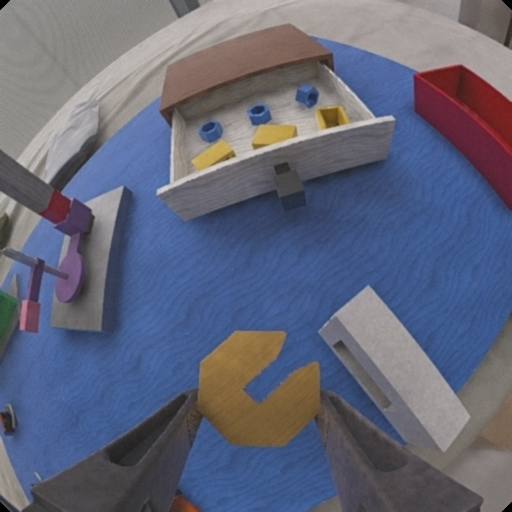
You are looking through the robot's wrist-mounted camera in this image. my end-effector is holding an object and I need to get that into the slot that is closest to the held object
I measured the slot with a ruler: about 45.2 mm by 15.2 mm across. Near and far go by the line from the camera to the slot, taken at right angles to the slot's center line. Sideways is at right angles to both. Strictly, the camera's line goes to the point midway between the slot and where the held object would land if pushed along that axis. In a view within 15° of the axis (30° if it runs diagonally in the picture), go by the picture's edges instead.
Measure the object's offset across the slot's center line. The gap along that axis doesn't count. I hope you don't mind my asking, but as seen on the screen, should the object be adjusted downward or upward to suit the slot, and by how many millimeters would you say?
Downward, 28.6 mm

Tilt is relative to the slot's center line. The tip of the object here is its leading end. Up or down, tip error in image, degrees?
Up 10°

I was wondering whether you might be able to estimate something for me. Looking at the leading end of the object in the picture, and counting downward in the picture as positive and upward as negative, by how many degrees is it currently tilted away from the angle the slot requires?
-10°

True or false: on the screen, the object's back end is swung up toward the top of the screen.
False
